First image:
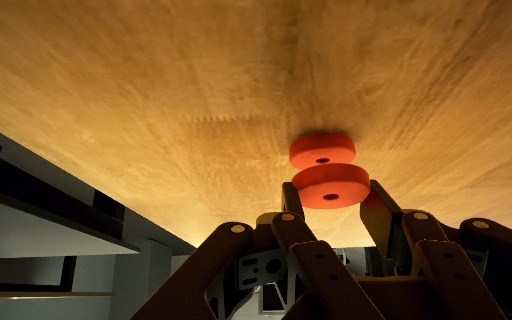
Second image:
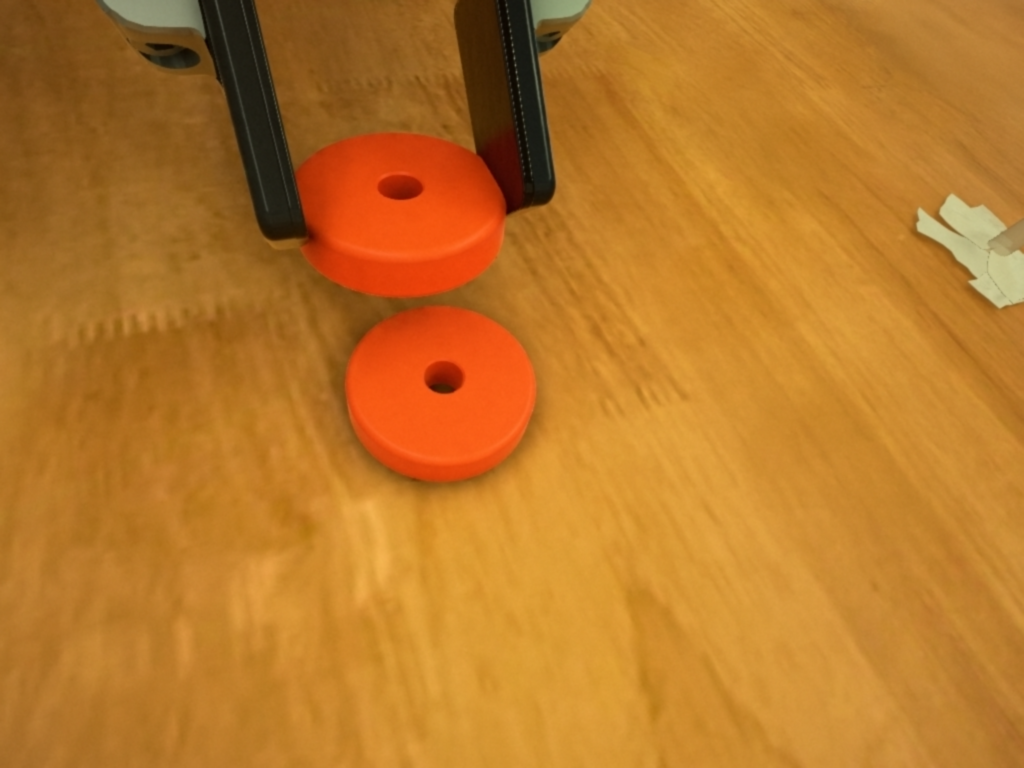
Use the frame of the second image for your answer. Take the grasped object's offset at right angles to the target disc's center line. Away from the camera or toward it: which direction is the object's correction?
Toward the camera.
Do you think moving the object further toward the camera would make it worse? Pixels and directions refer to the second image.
No
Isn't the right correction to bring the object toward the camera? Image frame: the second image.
Yes
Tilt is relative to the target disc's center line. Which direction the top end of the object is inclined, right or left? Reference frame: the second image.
It is inclined to the left.
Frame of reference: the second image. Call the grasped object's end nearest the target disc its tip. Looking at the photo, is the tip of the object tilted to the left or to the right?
To the right.
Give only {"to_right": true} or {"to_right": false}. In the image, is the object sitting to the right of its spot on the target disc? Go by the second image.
{"to_right": false}
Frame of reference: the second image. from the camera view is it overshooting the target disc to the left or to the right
to the left
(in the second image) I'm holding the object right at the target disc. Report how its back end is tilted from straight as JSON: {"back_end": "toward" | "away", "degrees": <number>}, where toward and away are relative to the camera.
{"back_end": "away", "degrees": 5}
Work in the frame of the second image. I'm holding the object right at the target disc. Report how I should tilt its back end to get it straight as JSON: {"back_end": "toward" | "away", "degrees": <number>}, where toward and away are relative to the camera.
{"back_end": "toward", "degrees": 5}
